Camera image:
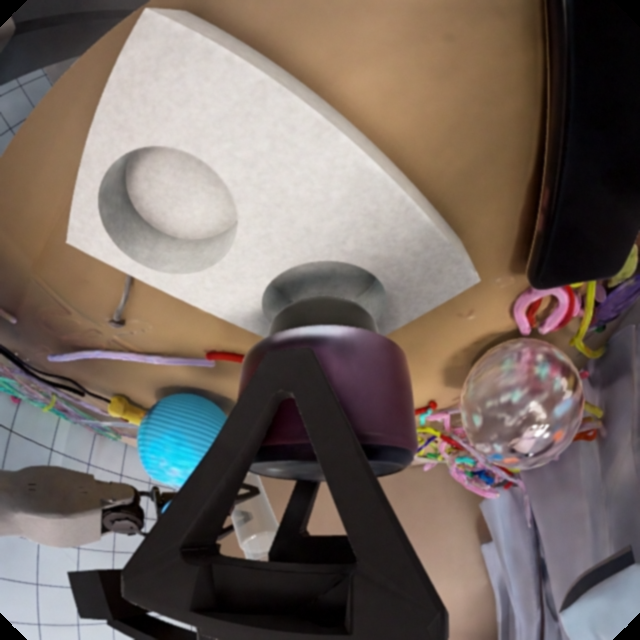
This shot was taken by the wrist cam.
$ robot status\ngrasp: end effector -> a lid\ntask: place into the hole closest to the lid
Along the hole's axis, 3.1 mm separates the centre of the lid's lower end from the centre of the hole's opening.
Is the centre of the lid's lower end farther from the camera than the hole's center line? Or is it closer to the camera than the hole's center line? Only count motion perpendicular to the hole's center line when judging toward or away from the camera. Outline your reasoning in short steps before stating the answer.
Leading end at (323, 327), hole at (324, 307)
Gap along the axis ≈ 3.1 mm
Pushed straight in, it lands at (322, 321)
Its miss has a component of 13.9 px farther from the camera
Scale that way ≈ 1.36 px/mm
Offset = 13.9 / 1.36 = 10.2 mm
Answer: Farther
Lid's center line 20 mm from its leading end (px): (323, 365)
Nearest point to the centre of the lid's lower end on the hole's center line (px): (324, 313)
